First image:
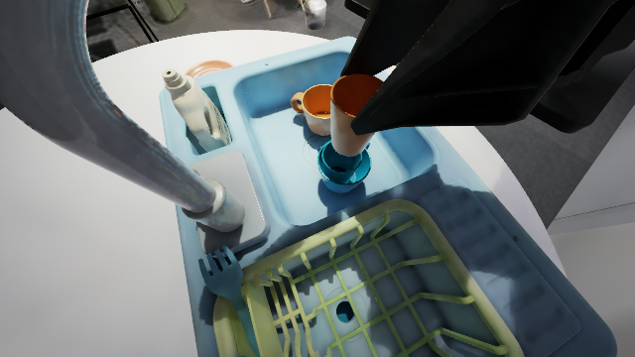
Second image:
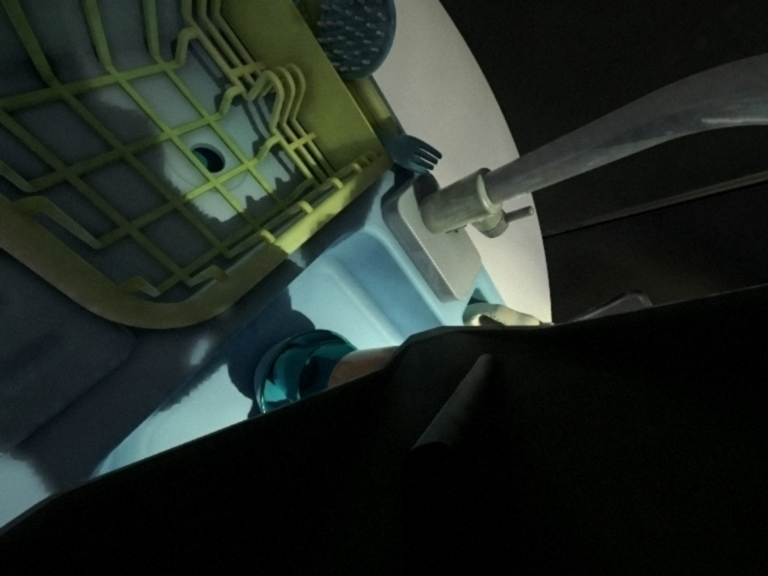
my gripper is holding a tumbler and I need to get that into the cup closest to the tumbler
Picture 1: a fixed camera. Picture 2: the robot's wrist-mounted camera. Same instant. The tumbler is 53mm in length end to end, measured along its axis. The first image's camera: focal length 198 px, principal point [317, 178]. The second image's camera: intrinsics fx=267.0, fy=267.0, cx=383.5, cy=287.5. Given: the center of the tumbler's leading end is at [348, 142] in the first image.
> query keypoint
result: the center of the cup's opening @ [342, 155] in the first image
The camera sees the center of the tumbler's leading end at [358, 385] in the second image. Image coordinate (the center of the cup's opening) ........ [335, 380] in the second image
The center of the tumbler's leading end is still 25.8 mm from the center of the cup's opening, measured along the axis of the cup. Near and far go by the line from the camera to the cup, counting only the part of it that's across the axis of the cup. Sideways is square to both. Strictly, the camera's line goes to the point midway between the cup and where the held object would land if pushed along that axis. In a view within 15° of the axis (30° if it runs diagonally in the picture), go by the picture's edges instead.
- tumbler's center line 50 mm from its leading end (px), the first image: [361, 97]
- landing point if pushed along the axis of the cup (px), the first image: [344, 157]
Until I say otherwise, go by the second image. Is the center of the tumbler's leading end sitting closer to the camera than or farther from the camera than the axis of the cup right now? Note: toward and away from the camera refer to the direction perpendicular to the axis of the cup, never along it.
closer
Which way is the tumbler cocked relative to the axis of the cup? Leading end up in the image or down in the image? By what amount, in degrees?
up, 1°
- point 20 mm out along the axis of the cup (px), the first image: [344, 143]
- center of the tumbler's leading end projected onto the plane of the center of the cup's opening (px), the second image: [330, 377]
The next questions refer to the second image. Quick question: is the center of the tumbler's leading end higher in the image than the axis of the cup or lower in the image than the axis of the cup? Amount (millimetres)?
higher, 0.6 mm
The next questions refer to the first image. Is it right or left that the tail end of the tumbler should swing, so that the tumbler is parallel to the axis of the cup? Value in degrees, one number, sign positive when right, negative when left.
-1
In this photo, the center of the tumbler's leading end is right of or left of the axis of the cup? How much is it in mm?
right, 2.8 mm
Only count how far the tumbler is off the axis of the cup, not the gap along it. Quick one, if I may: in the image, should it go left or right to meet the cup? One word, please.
left
